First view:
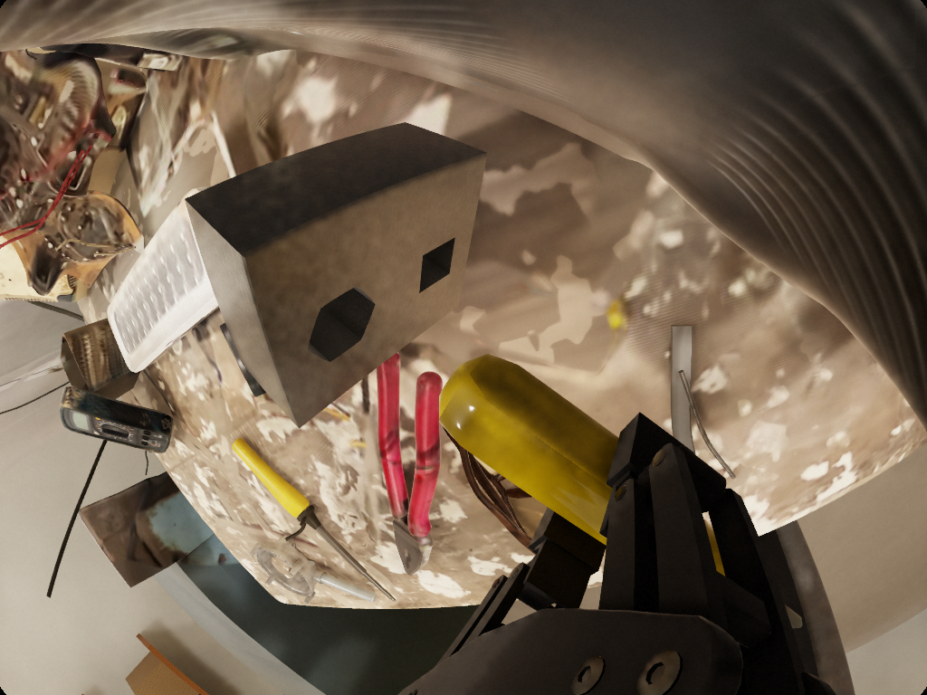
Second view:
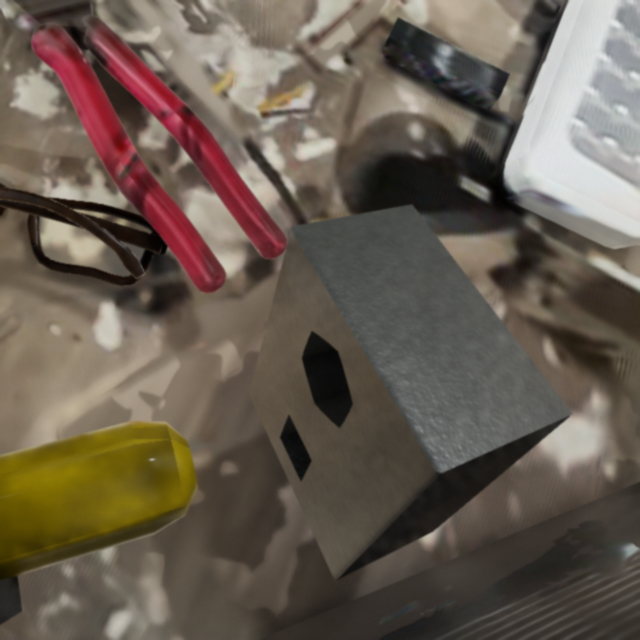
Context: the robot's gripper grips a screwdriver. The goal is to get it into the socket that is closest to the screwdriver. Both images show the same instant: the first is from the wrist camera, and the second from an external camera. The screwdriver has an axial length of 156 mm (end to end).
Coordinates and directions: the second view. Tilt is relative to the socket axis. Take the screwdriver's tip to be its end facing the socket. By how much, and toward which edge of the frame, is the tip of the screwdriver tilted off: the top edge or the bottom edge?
5° toward the bottom edge
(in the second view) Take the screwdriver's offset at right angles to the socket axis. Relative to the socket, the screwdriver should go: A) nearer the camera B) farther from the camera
B
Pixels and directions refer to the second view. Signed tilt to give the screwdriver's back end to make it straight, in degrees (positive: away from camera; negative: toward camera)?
-7°
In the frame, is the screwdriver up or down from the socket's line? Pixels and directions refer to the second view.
It's down from the line in the frame.
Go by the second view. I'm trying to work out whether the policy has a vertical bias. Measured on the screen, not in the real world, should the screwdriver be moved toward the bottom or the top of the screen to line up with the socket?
Top
